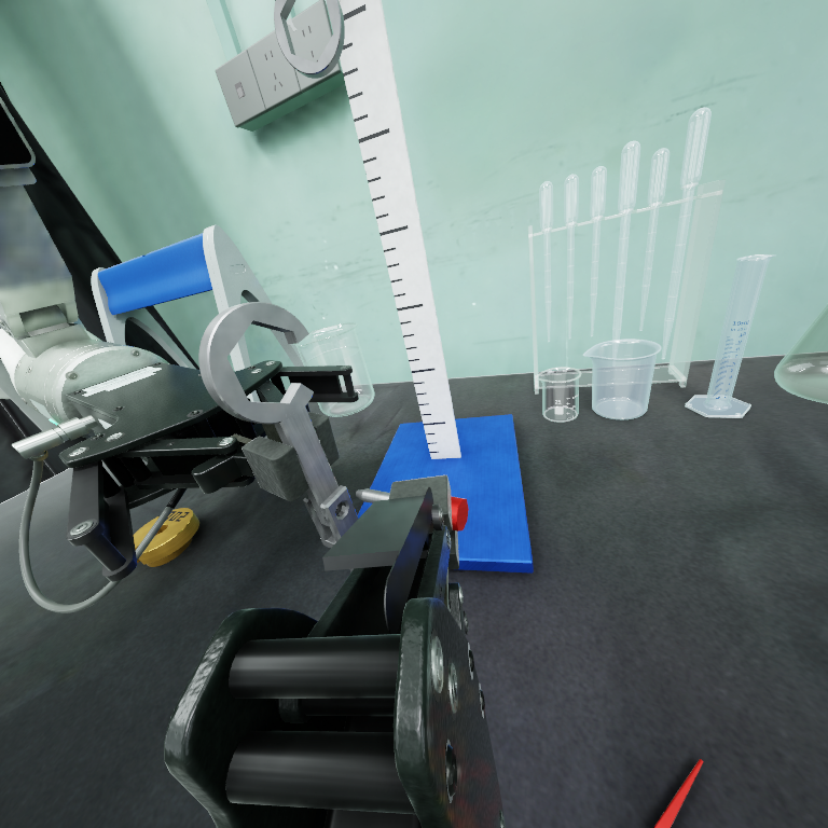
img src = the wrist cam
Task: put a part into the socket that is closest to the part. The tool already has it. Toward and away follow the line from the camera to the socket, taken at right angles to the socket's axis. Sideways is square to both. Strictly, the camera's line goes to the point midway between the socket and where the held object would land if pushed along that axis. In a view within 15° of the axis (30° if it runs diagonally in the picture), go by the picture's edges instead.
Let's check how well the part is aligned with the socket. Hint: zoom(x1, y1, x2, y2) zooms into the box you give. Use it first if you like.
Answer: zoom(280, 460, 390, 570)
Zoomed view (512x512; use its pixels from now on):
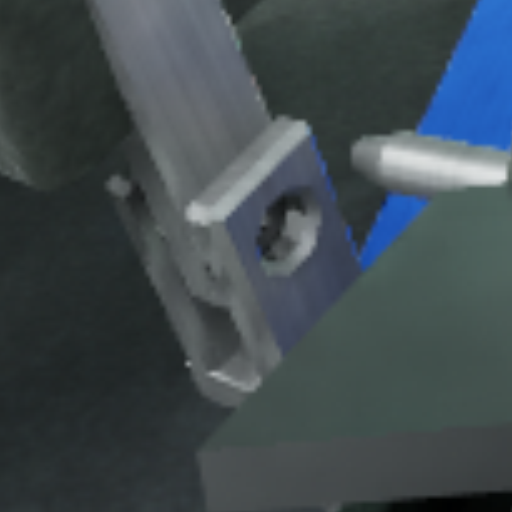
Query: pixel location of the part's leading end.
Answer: [358, 154]
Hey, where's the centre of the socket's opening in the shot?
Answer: [288, 229]
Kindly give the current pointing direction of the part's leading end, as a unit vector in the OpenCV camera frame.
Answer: [-0.86, -0.03, 0.50]
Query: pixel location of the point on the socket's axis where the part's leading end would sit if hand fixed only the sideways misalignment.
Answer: [306, 236]
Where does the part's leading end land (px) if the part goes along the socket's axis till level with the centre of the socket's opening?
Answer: [341, 148]
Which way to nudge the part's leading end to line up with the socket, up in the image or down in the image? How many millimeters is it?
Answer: 7.3 mm down
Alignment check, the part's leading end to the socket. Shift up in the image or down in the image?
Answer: Down
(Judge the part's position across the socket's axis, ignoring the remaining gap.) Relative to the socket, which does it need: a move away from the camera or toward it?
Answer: toward
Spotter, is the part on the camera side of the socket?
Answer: No
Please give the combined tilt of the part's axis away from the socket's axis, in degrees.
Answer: 4.1
